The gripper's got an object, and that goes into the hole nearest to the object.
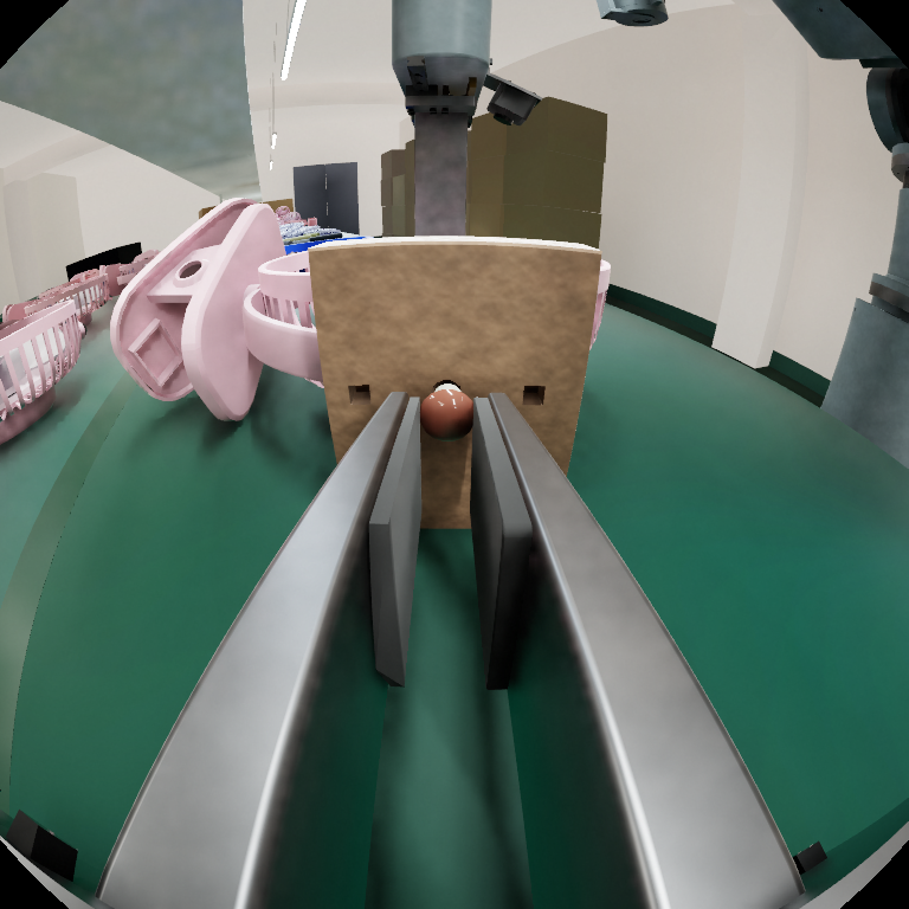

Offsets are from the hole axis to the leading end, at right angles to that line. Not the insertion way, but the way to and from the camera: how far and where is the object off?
2 mm too close to the camera
